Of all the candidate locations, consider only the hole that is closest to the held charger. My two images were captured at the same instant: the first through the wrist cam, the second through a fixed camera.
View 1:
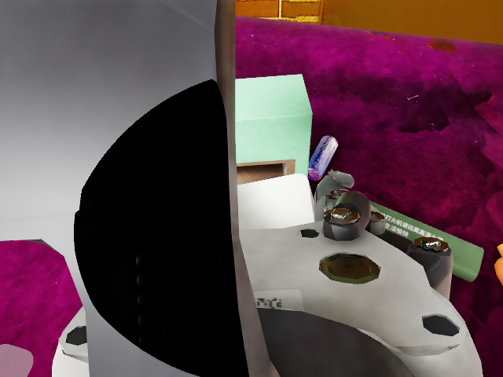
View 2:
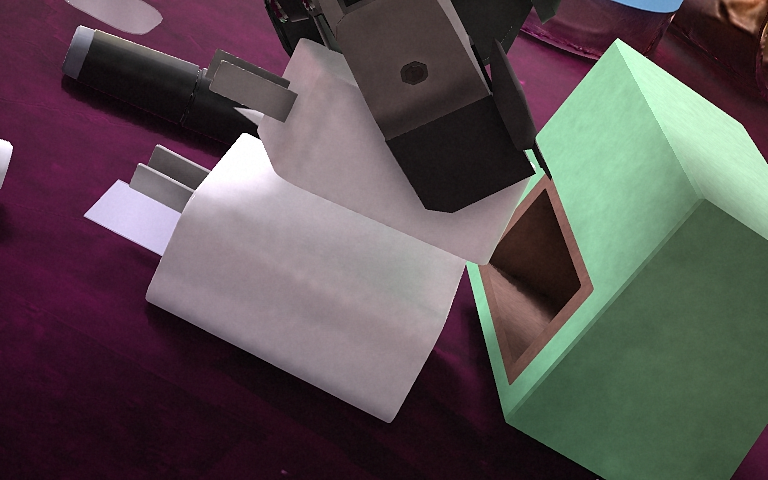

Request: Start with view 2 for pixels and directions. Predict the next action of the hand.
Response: Swing the held charger's rear end 8° up in the image and 4° towards the camera, pivoting on its leading end. Roll it 13° clockwise, as seen from its rear end. Move the held charger 1.0 cm down in the image and 1.5 cm away from the camera. Then push it straight in.
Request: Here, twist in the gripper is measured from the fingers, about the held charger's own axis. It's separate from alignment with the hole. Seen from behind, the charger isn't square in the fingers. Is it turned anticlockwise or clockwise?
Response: anticlockwise
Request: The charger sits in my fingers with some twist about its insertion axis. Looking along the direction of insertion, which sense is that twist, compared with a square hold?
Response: Counterclockwise
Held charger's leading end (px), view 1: [269, 191]
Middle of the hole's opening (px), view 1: [249, 179]
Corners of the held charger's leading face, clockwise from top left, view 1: [226, 186], [303, 171], [309, 194], [239, 207]
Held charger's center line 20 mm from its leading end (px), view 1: [271, 223]
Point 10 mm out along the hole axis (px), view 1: [250, 191]
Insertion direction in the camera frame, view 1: [-0.04, -0.73, 0.68]
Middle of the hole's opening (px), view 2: [530, 272]
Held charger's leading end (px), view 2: [491, 193]
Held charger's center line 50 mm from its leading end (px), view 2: [273, 95]
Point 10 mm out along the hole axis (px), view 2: [494, 250]
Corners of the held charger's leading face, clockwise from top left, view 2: [492, 124], [540, 170], [490, 269], [447, 213]
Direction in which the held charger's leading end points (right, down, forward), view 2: [0.88, 0.38, 0.28]
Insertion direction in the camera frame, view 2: [0.81, 0.48, 0.34]
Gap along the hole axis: 2.4 cm
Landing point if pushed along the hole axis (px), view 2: [579, 248]
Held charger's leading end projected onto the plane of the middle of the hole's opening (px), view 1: [266, 160]
